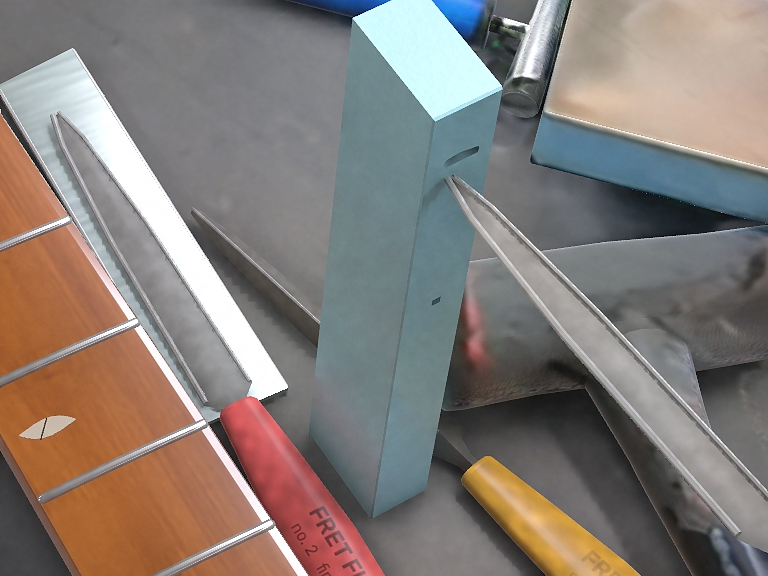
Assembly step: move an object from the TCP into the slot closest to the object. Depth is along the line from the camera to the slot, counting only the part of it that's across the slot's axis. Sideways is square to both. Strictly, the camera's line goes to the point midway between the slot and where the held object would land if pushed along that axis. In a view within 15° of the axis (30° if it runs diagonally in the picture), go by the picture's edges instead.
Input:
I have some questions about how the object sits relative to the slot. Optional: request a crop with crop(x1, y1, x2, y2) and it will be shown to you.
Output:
crop(390, 100, 580, 290)
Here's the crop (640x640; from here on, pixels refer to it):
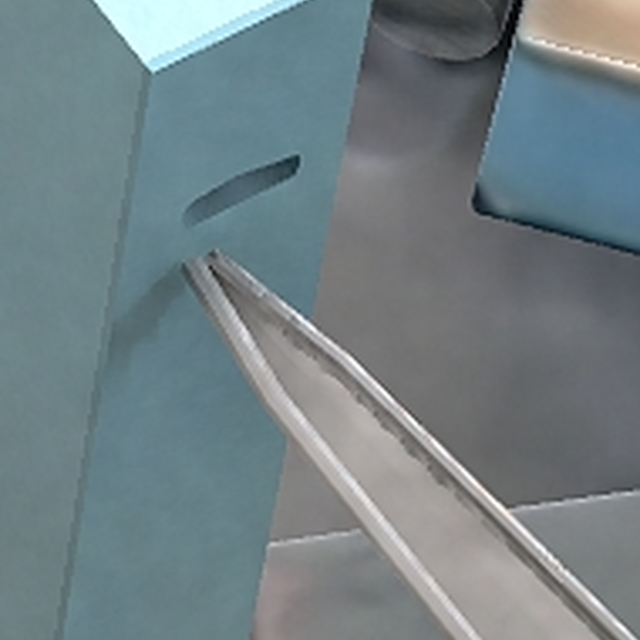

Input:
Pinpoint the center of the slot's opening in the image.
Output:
[241, 187]

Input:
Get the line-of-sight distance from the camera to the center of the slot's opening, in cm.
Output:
48.5 cm

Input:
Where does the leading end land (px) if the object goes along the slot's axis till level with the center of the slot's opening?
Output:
[194, 254]

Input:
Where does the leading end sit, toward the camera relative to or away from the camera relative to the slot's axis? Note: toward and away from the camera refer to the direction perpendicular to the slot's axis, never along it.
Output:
Away

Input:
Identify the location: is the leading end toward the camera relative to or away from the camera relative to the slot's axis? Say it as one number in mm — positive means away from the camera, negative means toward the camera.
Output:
3

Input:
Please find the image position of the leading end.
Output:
[199, 260]

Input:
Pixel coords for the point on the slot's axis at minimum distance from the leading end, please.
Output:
[246, 193]

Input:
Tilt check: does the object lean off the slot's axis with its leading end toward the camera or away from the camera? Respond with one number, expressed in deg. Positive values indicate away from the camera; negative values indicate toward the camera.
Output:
5

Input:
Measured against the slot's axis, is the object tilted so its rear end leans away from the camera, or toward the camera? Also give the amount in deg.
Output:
5 deg toward

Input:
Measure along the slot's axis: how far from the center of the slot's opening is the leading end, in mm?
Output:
0 mm

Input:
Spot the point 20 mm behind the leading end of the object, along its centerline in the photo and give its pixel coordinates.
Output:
[399, 481]

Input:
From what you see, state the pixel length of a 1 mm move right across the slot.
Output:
17.2
